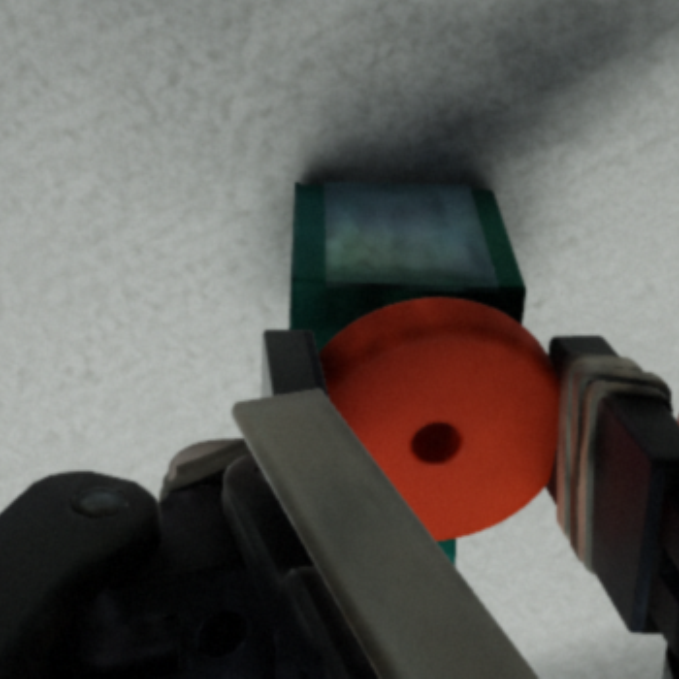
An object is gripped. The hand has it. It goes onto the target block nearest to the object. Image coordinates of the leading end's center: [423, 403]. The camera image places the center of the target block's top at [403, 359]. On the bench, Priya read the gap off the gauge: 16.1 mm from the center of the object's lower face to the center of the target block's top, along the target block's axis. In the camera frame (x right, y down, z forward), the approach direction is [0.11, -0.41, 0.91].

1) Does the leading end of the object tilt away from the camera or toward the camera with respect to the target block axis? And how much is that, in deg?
toward, 4°
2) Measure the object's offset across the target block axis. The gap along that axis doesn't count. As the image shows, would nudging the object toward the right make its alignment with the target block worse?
Yes
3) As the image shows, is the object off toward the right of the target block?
Yes
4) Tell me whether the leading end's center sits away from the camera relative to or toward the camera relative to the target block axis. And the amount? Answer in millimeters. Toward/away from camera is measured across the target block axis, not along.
toward, 2.2 mm
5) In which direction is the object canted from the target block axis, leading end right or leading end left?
left
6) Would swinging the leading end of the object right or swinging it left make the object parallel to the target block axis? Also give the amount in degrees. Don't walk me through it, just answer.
right, 6°
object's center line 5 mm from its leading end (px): [430, 424]
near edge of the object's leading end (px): [411, 294]
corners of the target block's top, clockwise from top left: [292, 279], [527, 287], [510, 436], [289, 425]
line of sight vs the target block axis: 31°
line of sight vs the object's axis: 38°
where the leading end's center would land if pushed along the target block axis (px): [415, 345]
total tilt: 8°
